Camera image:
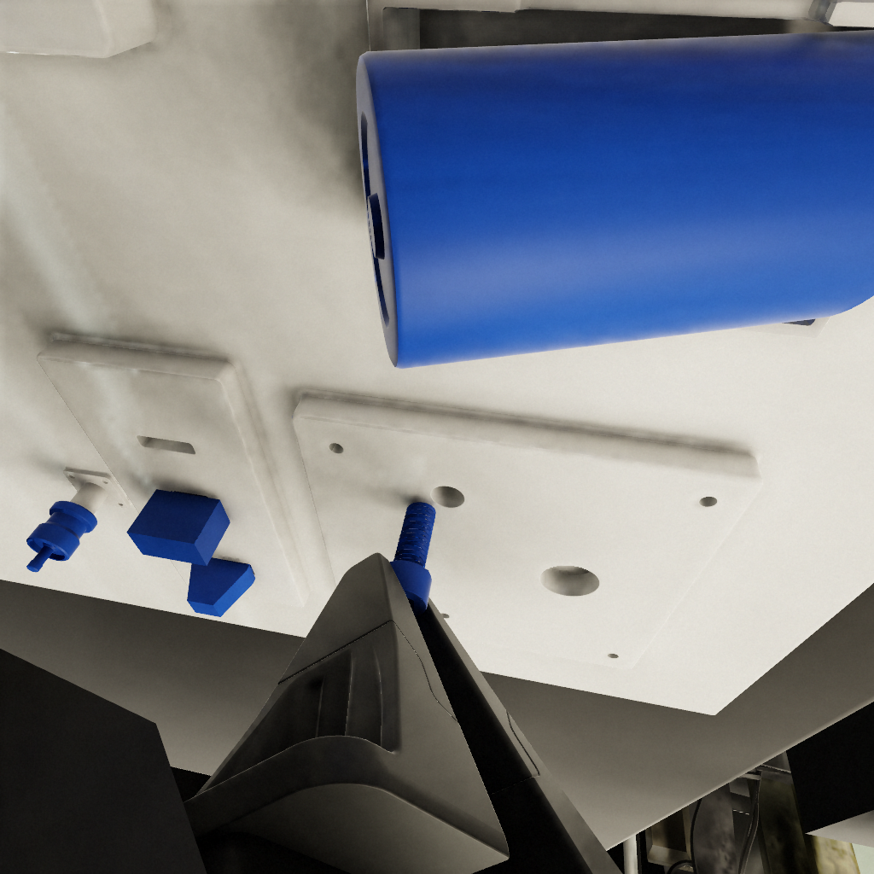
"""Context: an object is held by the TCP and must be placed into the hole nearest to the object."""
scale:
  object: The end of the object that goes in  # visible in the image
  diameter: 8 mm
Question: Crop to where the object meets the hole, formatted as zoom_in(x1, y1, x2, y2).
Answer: zoom_in(360, 440, 520, 600)
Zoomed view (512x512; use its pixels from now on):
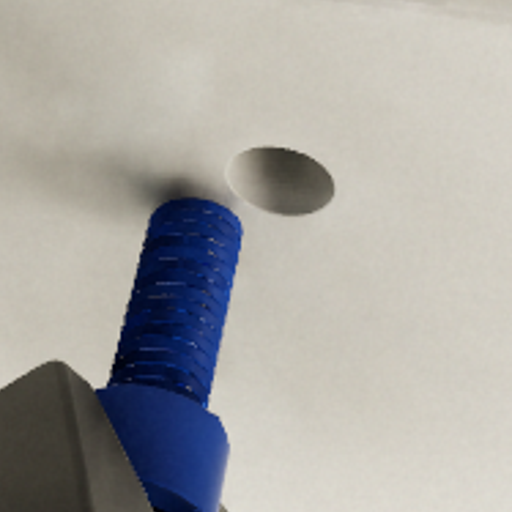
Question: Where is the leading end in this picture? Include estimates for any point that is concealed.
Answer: [196, 227]
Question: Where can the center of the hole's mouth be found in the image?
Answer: [279, 182]
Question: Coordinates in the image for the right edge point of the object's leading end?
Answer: [243, 238]
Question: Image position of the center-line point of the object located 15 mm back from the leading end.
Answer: [162, 374]
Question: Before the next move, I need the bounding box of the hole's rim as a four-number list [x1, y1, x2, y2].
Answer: [226, 148, 332, 215]
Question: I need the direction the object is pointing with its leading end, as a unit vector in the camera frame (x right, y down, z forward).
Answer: [0.16, -0.67, 0.73]
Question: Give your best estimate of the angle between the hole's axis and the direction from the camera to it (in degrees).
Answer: 53
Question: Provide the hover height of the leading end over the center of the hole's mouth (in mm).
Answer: 1.6
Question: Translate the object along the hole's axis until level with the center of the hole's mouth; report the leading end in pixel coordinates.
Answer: [200, 212]
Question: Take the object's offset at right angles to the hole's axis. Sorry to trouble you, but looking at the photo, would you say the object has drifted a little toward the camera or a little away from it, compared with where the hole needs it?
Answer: away
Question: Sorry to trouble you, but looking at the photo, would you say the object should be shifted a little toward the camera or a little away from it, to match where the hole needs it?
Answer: toward
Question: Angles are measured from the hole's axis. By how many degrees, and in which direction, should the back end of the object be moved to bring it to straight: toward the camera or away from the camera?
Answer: 4°, away from the camera
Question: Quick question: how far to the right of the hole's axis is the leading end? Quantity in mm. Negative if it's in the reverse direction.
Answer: -5.9
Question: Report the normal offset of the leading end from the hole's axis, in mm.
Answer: 8.9
